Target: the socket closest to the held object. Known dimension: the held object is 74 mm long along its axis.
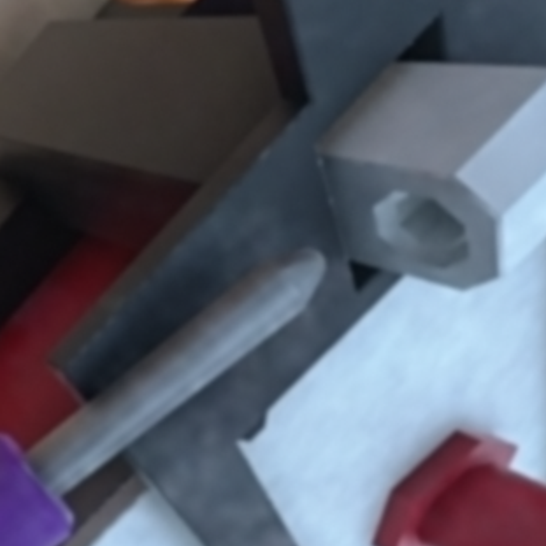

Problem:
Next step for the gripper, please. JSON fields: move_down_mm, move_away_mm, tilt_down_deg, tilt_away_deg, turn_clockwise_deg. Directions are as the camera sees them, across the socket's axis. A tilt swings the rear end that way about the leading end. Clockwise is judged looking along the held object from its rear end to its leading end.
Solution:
{"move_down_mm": 5.4, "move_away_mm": 6.6, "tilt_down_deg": 8, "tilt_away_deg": -5, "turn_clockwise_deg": 0}
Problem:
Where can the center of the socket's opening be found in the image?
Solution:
(420, 231)
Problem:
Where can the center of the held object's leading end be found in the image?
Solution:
(317, 258)
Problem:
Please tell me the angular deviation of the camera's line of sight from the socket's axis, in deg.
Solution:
61
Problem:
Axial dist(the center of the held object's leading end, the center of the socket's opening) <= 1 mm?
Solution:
No
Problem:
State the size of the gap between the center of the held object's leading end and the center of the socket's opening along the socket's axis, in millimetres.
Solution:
10.9
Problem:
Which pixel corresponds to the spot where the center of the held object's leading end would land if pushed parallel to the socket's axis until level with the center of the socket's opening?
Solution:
(408, 166)
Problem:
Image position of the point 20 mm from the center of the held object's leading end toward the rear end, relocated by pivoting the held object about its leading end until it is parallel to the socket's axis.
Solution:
(166, 411)
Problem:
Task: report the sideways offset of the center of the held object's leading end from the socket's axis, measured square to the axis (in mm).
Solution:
8.5
